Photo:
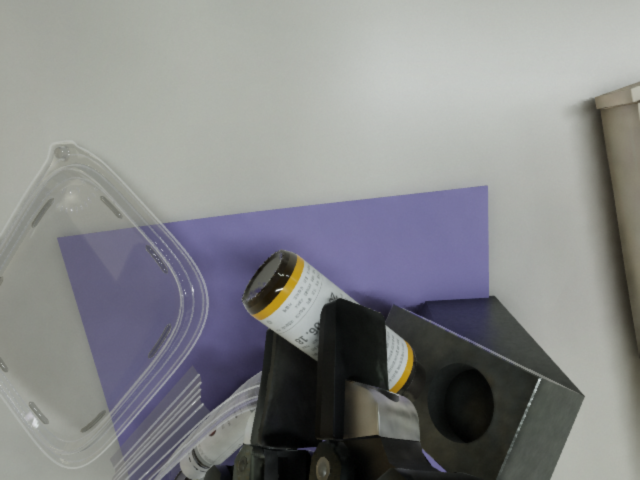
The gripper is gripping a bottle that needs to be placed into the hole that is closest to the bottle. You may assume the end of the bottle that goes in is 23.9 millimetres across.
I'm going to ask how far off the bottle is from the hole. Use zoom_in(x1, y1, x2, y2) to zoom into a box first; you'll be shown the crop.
zoom_in(210, 100, 590, 480)
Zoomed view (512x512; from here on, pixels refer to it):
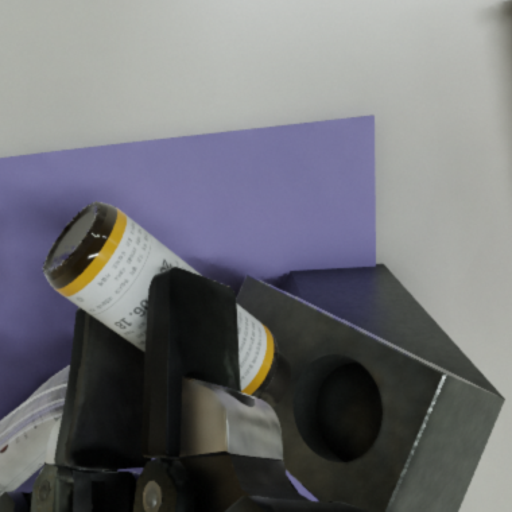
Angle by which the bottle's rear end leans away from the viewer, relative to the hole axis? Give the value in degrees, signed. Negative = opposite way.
+6
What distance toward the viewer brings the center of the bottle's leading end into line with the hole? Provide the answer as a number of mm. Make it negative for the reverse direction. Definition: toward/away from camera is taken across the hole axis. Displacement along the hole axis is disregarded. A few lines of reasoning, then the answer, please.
Leading end at (264, 380), hole at (334, 405)
Gap along the axis ≈ 11.2 mm
Pushed straight in, it lands at (289, 388)
Its miss has a component of 47.1 px away from the viewer
Scale that way ≈ 3.13 px/mm
Offset = 47.1 / 3.13 = 15.0 mm
Answer: +15.0
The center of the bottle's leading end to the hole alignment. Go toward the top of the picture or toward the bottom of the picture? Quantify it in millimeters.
Down, 1.0 mm
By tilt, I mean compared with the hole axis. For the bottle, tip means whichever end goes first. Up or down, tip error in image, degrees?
Down 16°
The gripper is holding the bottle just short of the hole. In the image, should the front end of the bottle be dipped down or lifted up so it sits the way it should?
up
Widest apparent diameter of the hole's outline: 108 px
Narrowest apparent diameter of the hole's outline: 89 px
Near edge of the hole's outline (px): (382, 420)
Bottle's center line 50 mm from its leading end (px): (133, 283)
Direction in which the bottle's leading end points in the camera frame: [0.73, 0.61, 0.32]
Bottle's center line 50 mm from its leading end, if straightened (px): (121, 338)
